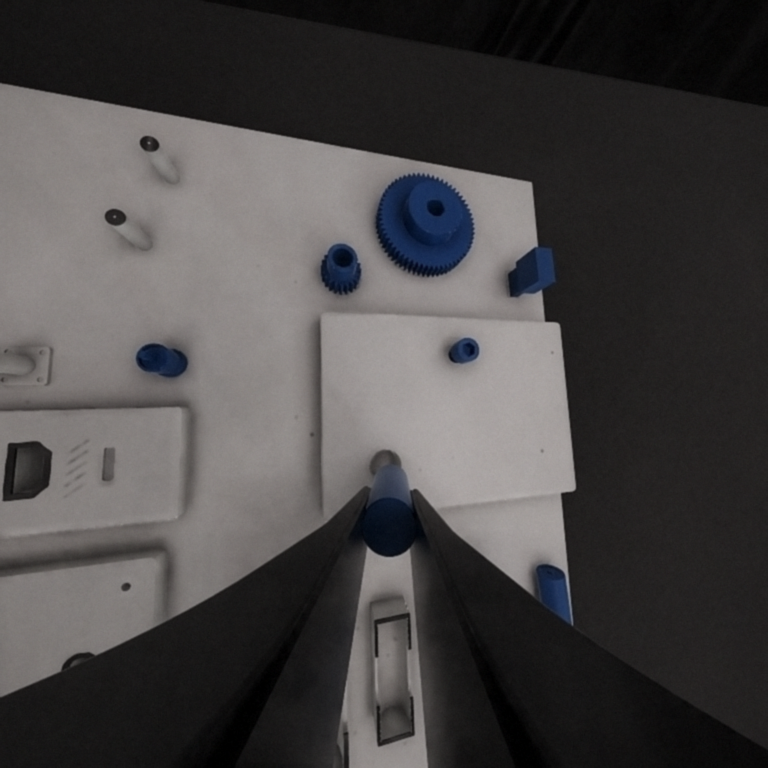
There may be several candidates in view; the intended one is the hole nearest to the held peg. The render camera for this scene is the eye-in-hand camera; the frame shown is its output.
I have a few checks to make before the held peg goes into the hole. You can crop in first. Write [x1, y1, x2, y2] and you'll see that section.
[350, 410, 490, 550]
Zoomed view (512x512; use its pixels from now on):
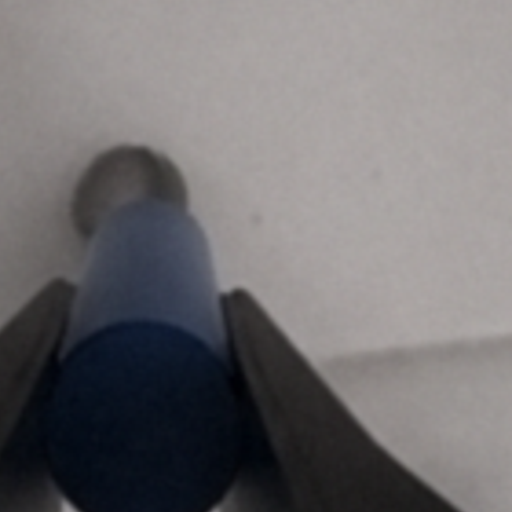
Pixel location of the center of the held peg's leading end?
x=150, y=260
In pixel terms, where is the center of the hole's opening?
x=130, y=205
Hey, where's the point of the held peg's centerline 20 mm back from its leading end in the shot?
x=147, y=309
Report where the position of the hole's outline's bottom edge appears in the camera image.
x=130, y=267
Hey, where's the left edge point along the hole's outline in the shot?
x=71, y=208
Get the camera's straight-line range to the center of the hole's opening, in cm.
14.1 cm
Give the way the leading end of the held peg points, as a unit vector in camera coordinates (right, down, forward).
[0.04, 0.11, 0.99]
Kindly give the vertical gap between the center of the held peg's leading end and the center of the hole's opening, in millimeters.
11.9
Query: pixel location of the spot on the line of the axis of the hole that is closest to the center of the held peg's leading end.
x=150, y=224
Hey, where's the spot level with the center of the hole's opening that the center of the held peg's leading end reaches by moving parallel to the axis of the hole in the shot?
x=129, y=238
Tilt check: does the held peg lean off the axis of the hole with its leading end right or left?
Right
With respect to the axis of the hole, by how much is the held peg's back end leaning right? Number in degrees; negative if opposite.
-15
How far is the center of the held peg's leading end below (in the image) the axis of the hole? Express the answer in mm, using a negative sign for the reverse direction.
4.5
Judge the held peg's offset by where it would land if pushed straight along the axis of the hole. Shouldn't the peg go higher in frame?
Yes
